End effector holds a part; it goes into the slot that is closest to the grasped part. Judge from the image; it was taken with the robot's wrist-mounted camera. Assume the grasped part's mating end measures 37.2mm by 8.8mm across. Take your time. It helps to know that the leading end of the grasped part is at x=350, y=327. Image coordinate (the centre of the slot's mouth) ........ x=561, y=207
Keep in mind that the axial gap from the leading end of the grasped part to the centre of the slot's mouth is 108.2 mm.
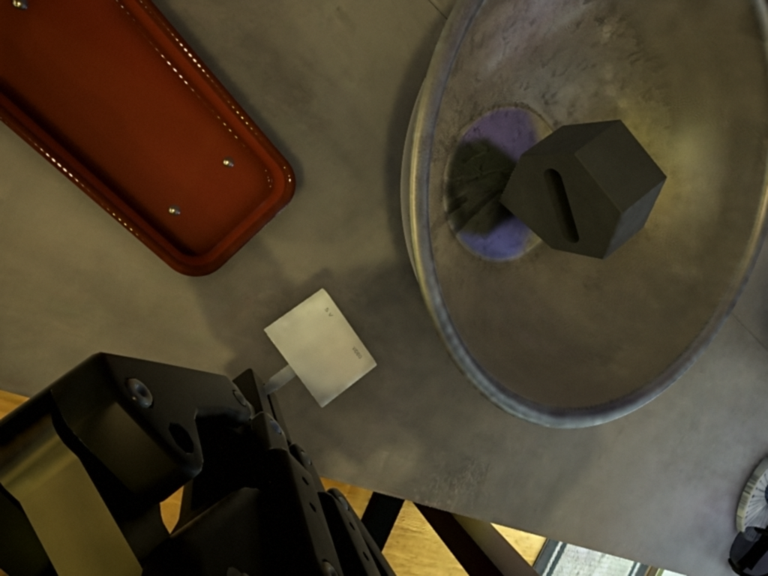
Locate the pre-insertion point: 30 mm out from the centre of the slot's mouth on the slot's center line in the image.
x=513, y=243
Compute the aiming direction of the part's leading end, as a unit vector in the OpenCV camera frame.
[0.79, -0.58, 0.22]
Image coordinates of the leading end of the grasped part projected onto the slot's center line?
x=369, y=353
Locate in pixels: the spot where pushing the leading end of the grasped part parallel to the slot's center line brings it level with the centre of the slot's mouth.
x=544, y=184
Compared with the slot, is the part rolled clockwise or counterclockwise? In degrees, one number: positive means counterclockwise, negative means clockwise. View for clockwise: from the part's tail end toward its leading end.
16
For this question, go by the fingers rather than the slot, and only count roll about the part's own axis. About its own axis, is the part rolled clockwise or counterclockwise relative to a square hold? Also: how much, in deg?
Counterclockwise, 15°
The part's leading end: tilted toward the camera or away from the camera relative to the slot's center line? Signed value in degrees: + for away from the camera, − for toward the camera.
-1
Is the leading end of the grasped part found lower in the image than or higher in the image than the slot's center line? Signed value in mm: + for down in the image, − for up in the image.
-13
